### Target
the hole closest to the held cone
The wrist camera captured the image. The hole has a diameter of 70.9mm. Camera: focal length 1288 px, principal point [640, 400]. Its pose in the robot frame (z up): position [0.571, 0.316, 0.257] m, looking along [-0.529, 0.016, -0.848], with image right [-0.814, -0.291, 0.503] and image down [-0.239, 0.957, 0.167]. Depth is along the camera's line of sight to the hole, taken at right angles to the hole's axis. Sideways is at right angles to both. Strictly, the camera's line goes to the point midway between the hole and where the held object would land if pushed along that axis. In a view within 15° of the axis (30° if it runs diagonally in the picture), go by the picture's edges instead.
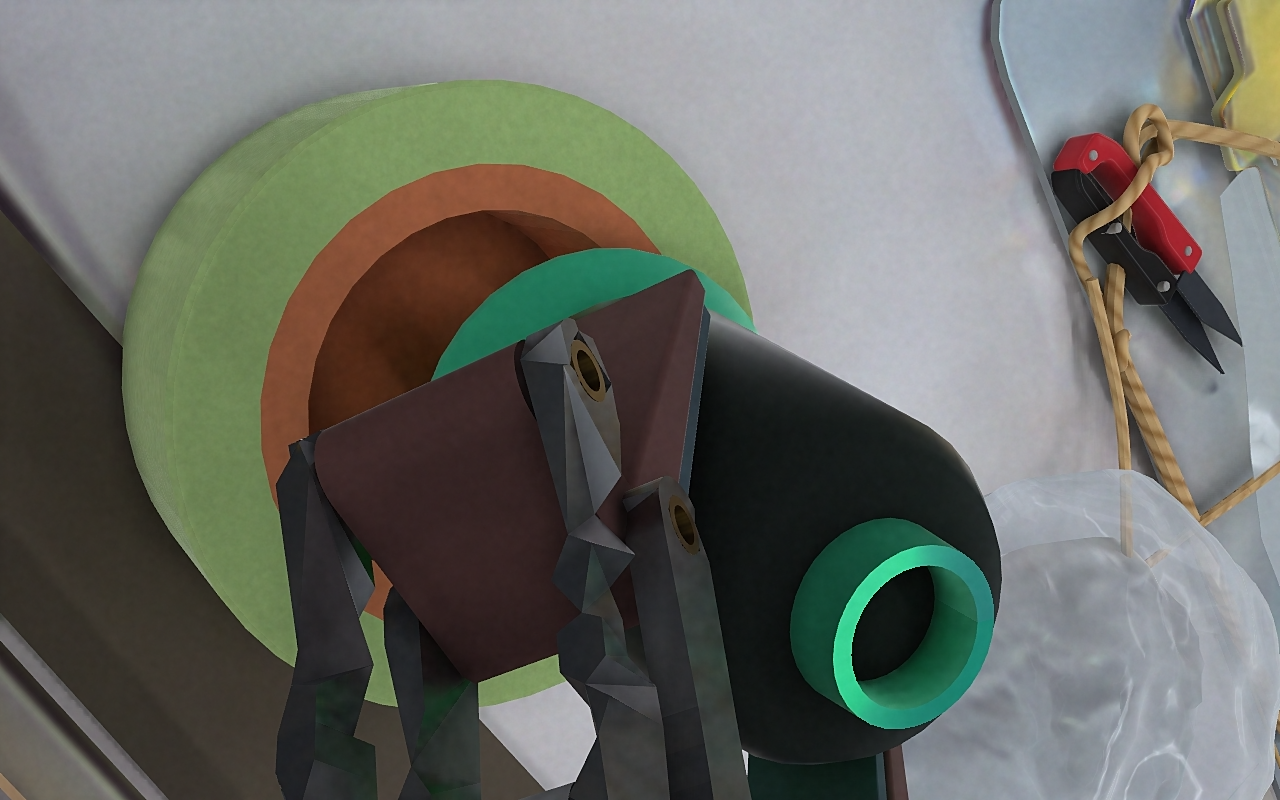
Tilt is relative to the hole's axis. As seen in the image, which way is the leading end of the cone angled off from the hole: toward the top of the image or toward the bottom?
top
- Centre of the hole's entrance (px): [498, 406]

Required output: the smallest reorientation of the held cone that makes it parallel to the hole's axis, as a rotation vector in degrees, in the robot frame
[4, -6, 0]
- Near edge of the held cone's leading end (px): [431, 368]
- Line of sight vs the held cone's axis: 26 deg

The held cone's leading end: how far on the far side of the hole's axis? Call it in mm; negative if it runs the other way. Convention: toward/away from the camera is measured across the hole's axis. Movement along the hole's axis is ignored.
16.7

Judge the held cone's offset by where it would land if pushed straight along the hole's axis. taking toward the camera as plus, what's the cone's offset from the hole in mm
-16.7 mm
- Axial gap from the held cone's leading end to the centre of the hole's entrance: 11.6 mm

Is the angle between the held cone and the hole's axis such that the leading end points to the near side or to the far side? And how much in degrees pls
Far side, 6 deg

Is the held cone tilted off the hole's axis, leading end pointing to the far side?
Yes
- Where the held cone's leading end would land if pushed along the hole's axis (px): [575, 429]
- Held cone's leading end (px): [604, 441]
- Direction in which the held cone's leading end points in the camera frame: [-0.39, -0.21, 0.90]
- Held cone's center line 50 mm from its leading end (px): [729, 522]

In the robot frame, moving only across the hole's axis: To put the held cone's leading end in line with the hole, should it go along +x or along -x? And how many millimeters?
+x, 16.8 mm
